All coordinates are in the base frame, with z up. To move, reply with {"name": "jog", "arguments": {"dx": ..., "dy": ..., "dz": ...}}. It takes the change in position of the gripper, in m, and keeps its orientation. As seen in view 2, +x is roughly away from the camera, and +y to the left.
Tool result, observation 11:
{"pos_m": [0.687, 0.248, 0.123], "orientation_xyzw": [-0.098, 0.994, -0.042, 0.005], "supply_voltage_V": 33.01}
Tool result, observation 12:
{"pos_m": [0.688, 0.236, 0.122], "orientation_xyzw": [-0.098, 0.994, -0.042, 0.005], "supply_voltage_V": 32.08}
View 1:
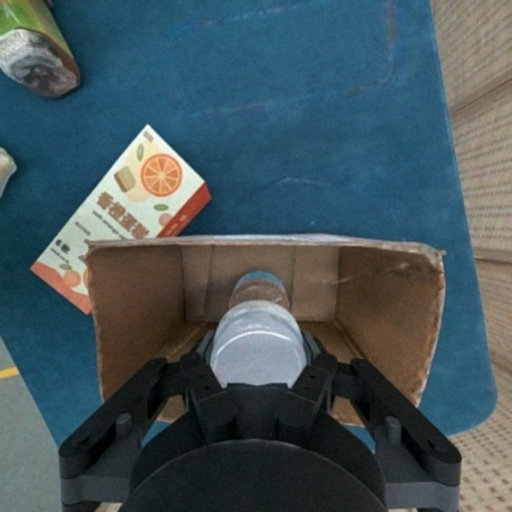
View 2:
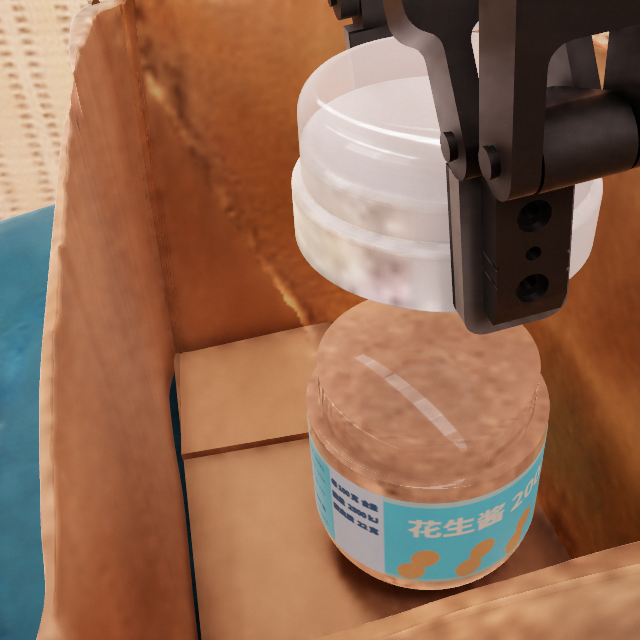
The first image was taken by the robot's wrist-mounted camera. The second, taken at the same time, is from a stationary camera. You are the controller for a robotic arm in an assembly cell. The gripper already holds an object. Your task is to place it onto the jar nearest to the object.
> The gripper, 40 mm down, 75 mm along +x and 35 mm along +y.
{"name": "jog", "arguments": {"dx": 0.075, "dy": 0.035, "dz": -0.040}}

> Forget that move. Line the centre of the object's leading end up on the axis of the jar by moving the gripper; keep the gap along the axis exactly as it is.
{"name": "jog", "arguments": {"dx": 0.000, "dy": 0.003, "dz": 0.000}}
